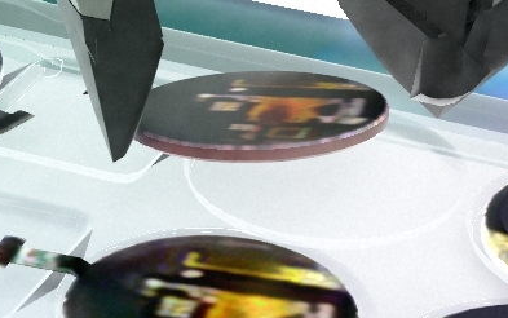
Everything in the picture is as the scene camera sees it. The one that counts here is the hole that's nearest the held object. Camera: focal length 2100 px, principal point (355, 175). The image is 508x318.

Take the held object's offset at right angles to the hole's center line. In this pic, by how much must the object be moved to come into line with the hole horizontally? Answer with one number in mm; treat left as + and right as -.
-12.4 mm
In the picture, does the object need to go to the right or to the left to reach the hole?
It needs to go to the right.
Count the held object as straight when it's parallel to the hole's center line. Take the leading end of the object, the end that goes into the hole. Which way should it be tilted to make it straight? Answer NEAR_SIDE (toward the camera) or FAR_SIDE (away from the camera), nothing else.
FAR_SIDE
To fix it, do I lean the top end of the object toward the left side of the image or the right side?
Right side
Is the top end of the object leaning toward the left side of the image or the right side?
Left side
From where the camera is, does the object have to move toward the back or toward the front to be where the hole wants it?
front
